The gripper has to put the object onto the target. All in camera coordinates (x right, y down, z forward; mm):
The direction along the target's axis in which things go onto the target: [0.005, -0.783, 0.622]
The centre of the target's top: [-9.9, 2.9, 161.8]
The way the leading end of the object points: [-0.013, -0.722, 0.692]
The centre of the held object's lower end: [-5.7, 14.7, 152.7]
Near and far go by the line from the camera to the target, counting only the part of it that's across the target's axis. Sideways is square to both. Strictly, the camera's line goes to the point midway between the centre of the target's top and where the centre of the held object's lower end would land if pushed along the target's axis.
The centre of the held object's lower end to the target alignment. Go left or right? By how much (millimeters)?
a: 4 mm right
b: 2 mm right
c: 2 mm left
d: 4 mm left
d

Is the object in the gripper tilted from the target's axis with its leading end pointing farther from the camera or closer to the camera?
farther

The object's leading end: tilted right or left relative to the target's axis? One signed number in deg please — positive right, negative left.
-0.7
